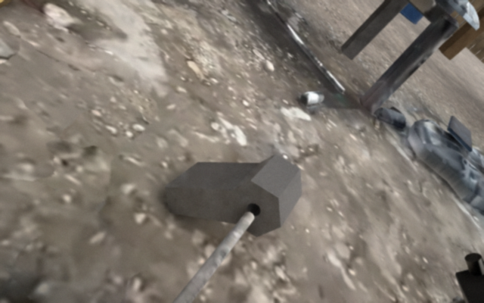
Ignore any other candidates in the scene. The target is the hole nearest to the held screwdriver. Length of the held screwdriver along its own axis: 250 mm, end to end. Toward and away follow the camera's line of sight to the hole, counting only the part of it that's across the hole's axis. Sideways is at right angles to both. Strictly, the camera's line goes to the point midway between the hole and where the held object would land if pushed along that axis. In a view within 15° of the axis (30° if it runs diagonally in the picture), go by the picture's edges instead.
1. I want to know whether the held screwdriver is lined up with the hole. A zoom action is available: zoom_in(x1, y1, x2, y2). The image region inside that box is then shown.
zoom_in(210, 150, 310, 250)
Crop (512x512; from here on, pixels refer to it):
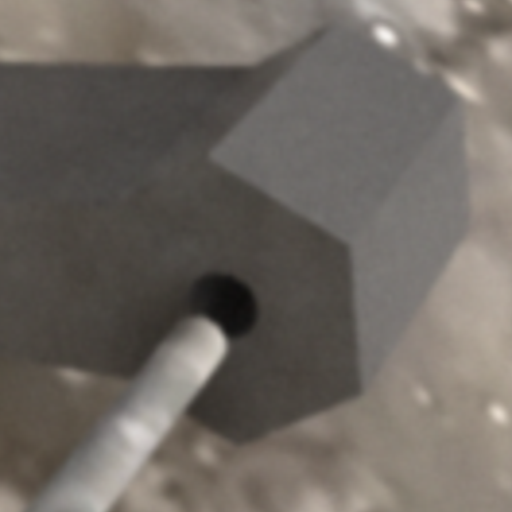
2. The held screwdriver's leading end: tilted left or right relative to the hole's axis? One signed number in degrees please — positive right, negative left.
0
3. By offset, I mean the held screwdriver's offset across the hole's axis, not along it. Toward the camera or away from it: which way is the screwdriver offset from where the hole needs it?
Away
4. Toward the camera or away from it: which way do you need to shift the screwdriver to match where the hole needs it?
Toward
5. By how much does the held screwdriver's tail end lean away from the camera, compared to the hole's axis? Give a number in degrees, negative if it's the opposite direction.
0
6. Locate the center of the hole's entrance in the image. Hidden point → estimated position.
(222, 305)
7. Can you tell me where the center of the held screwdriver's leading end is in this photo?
(200, 341)
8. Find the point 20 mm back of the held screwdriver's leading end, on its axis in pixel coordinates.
(145, 408)
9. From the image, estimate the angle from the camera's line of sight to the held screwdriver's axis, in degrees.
37
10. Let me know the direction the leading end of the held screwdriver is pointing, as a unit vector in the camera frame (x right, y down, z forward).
[0.39, -0.33, 0.86]
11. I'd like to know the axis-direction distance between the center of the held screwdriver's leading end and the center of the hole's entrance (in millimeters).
3
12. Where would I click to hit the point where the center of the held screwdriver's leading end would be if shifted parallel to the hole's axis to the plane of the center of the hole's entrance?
(208, 330)
